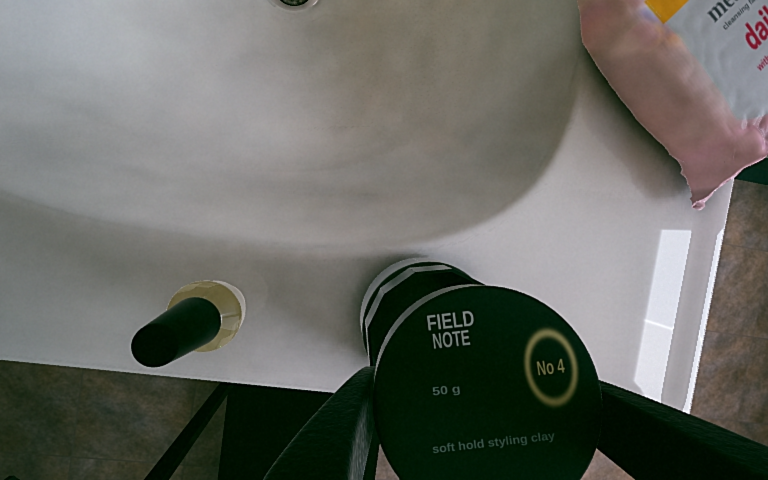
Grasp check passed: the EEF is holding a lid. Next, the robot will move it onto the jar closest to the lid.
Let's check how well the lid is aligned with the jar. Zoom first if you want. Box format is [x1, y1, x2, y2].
[270, 90, 660, 480]
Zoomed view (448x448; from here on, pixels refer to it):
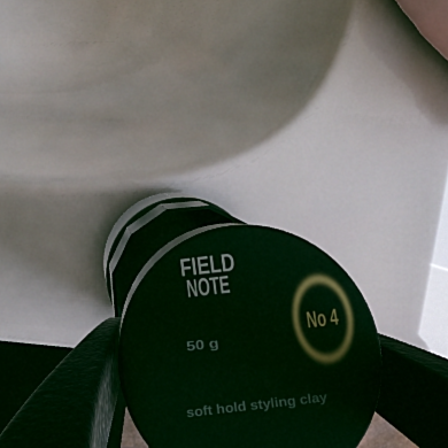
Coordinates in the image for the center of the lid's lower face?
(232, 336)
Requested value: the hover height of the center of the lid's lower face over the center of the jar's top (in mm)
30 mm
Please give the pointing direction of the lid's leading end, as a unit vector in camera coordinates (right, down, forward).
[0.00, 0.11, 0.99]
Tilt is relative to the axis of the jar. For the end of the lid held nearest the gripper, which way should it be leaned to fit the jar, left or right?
right
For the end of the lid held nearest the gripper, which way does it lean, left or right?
left
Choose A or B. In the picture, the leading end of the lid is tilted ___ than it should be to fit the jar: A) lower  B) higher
A
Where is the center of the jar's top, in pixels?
(193, 287)
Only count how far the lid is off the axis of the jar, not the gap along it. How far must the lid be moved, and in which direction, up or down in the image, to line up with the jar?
6 mm up
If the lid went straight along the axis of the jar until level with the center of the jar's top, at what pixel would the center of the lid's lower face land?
(205, 302)
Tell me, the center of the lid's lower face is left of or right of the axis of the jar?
right
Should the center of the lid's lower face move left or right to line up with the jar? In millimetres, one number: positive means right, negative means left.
-5
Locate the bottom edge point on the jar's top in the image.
(192, 368)
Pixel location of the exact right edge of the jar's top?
(272, 284)
